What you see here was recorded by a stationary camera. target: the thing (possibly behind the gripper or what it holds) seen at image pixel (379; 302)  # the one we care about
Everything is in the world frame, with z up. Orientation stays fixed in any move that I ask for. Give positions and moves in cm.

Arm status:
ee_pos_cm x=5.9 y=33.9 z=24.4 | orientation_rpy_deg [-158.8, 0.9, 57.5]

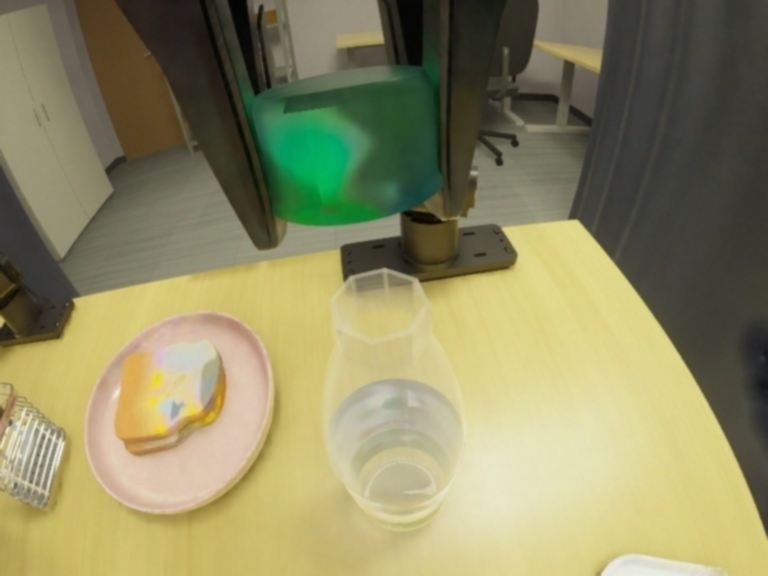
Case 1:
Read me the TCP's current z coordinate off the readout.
24.4 cm

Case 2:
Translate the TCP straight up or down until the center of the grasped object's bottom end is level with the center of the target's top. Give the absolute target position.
x=5.9 y=33.9 z=20.9

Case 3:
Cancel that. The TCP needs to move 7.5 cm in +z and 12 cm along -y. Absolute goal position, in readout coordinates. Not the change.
x=5.9 y=21.9 z=31.9
